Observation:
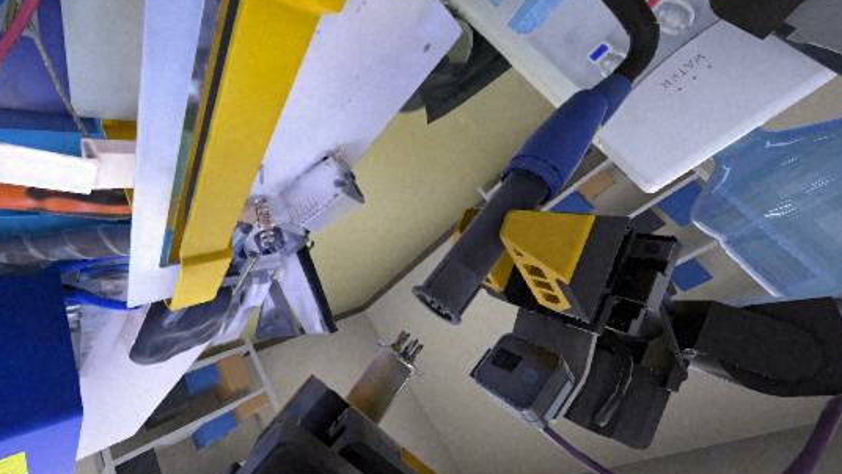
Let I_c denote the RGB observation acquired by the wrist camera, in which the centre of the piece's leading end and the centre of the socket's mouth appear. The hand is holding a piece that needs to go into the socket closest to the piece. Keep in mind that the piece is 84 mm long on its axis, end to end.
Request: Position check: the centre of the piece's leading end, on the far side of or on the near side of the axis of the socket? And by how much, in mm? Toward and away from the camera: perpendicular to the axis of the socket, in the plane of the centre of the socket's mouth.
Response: Can't tell exactly from this view: probably between 9.0 mm to the far side and 25.0 mm to the far side. A closer look or another angle would help.

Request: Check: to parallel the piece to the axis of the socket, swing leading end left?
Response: No
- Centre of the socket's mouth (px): (434, 307)
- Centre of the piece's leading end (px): (413, 338)
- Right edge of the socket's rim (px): (451, 320)
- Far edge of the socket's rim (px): (432, 310)
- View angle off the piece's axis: 81 deg
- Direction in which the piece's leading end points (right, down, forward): [0.62, -0.74, 0.27]
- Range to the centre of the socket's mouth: 17.7 cm
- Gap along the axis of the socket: 18.2 mm
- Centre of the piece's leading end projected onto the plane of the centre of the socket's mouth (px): (433, 312)
